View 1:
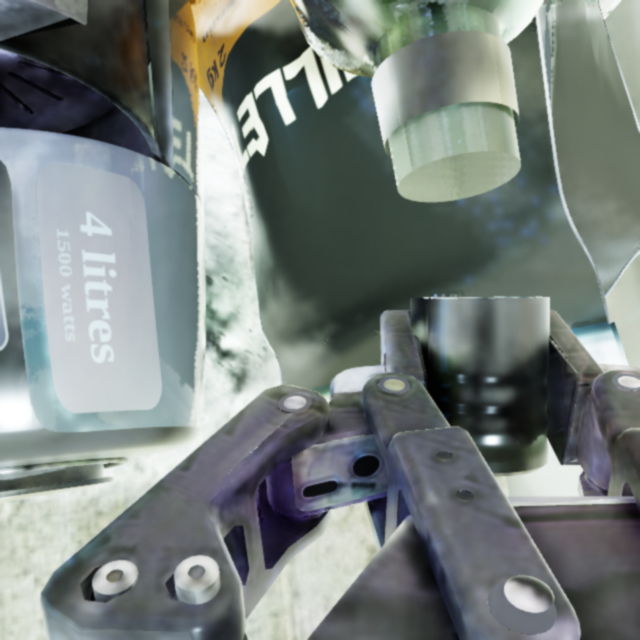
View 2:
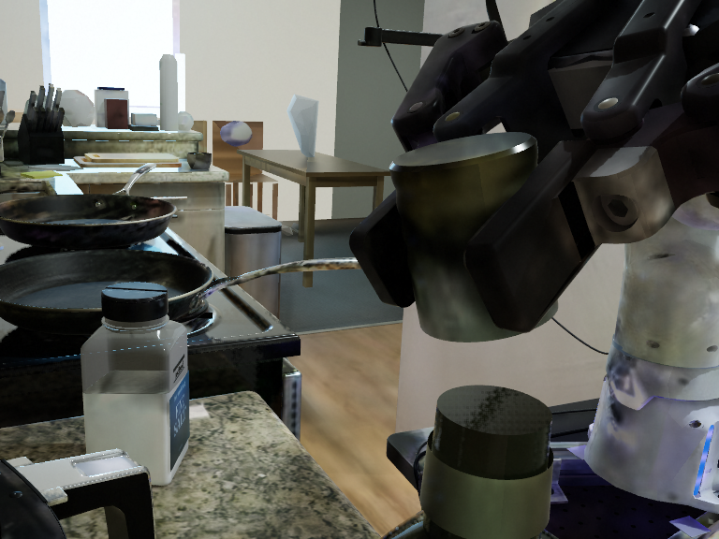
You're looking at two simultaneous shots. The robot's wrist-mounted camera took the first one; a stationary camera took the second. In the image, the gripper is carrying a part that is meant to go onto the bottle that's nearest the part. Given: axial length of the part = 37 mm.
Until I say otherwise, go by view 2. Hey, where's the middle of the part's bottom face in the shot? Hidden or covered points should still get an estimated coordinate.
(487, 312)

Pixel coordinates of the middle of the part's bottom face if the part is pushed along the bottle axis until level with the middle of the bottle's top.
(477, 418)

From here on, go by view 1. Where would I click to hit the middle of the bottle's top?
(458, 179)

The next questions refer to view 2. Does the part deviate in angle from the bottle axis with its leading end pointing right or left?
right

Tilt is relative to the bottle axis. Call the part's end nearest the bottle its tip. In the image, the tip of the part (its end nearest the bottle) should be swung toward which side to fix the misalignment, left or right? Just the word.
left

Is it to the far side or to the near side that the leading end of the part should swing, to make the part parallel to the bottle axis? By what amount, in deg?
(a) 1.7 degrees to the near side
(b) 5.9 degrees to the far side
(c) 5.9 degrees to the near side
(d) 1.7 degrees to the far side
c

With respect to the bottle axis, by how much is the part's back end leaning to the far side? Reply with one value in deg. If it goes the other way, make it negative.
-5.9

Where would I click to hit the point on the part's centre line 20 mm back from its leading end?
(473, 227)

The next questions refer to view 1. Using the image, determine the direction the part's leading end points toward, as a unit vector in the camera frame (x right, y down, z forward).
[-0.01, -1.00, -0.04]

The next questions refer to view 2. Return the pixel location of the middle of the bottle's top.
(493, 408)

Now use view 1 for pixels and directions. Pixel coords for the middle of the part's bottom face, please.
(478, 297)

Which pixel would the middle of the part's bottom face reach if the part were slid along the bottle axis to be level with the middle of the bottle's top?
(460, 191)

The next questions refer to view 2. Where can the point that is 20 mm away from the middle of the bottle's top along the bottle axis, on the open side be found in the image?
(502, 329)

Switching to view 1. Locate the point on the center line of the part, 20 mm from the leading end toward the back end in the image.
(478, 384)

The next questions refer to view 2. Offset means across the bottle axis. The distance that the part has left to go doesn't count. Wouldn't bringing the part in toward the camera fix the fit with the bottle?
No

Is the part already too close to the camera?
Yes

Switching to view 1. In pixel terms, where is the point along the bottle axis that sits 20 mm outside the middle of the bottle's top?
(473, 264)

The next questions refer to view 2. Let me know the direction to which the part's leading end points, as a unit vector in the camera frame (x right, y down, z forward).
[0.20, 0.93, 0.29]

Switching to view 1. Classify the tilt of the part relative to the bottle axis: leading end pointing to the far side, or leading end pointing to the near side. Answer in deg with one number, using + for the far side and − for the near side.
-11.4

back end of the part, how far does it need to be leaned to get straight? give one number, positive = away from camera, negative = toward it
-11.4°
